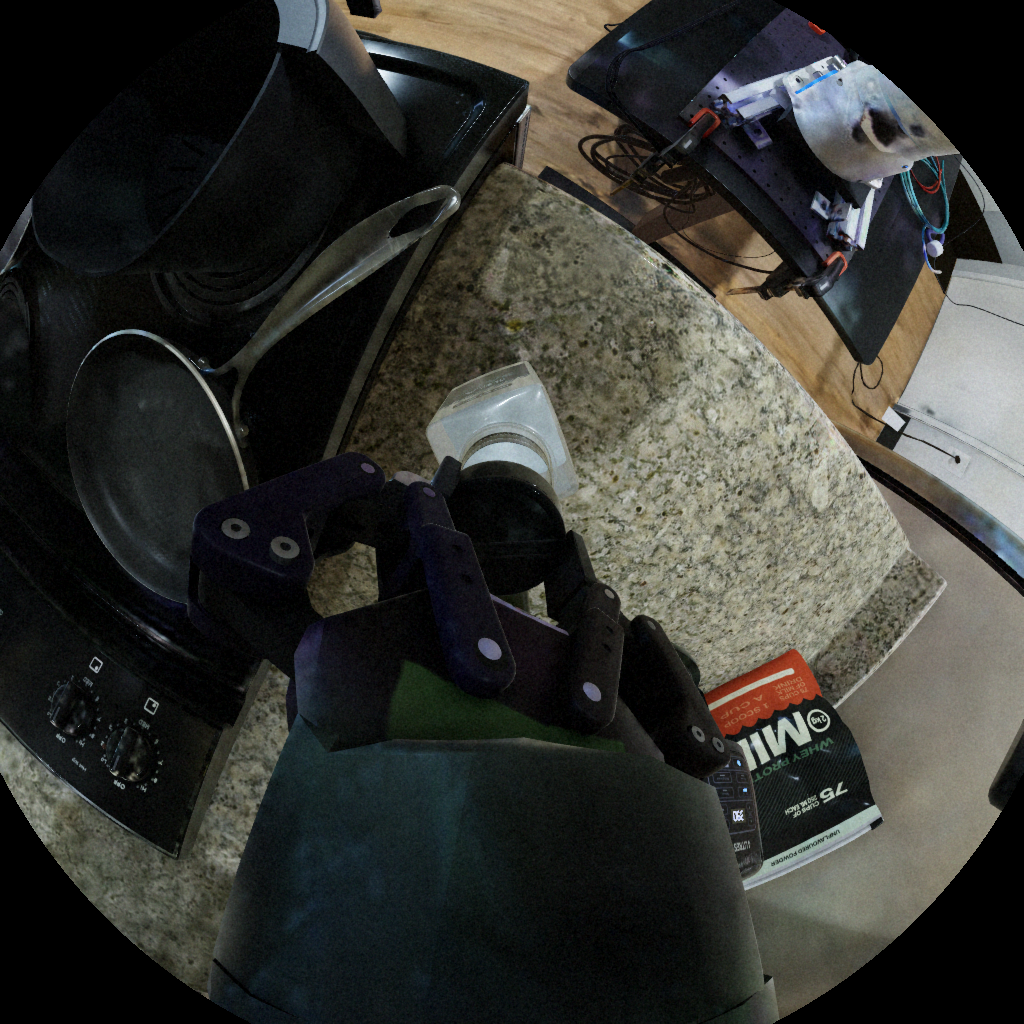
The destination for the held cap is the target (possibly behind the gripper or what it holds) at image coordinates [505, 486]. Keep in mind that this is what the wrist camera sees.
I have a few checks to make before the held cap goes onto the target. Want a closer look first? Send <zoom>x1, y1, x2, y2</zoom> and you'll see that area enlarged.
<zoom>420, 410, 610, 600</zoom>
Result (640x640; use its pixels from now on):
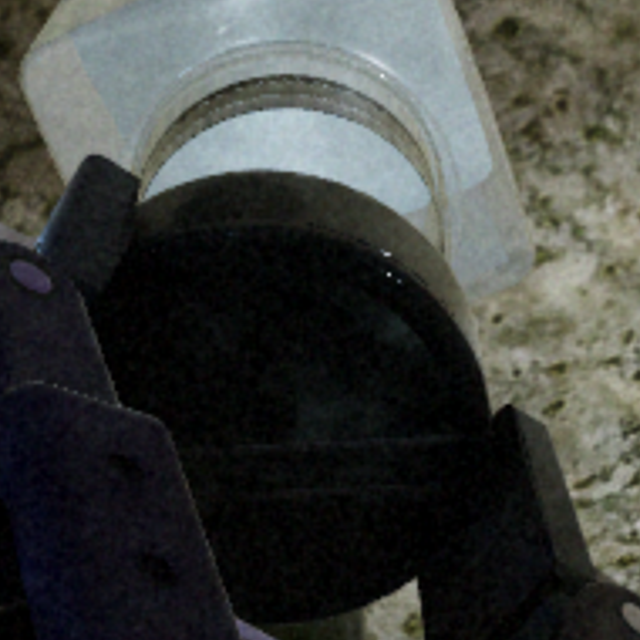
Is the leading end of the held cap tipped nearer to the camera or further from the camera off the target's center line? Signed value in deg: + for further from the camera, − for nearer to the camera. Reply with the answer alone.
0
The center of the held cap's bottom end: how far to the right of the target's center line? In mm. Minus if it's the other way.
-3.1
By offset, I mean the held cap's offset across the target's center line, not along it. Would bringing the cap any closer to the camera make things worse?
No
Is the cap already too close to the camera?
No
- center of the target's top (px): (287, 258)
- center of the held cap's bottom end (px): (265, 368)
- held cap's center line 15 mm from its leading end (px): (259, 429)
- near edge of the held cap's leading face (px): (263, 166)
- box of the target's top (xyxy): [121, 99, 451, 401]
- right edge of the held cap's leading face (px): (479, 372)
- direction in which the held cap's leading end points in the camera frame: [0.02, -0.46, 0.89]
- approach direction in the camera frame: [-0.02, -0.47, 0.88]
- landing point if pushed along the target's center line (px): (266, 275)
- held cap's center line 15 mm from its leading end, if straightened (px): (265, 429)
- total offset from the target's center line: 4.1 mm
